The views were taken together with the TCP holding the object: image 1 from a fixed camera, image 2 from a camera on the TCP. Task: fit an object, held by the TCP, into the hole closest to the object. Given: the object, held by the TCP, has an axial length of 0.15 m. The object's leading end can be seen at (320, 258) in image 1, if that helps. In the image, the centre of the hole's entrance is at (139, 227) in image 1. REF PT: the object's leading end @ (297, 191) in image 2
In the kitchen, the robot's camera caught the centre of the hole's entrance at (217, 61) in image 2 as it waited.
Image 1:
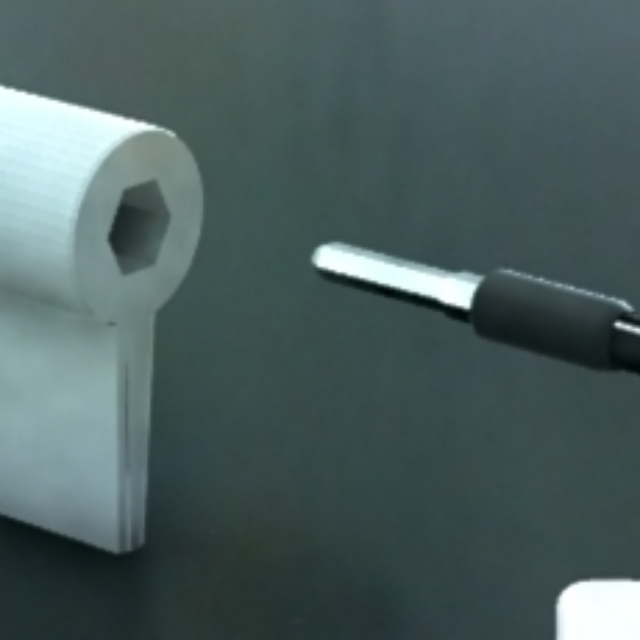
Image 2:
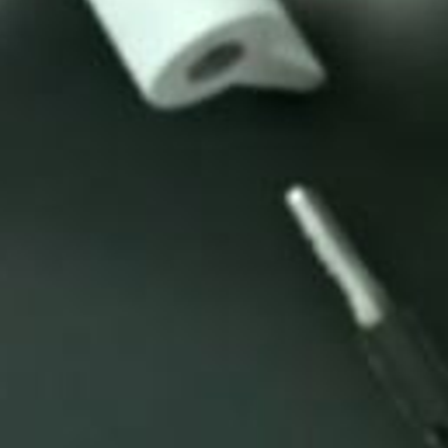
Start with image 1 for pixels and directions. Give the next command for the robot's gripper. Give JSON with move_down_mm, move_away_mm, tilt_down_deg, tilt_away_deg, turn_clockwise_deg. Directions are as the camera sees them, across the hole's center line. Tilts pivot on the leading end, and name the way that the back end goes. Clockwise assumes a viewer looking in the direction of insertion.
{"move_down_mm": 1.8, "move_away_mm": 0.0, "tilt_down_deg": 0, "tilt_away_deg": 0, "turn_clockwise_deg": 0}
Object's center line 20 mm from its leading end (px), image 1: (483, 303)
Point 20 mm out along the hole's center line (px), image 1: (292, 269)
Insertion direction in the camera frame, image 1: [-0.77, -0.21, 0.60]
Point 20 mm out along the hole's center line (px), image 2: (287, 177)
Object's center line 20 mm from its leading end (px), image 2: (376, 320)
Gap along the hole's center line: 22.8 mm
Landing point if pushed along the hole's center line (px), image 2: (215, 56)
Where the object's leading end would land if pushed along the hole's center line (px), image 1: (144, 210)
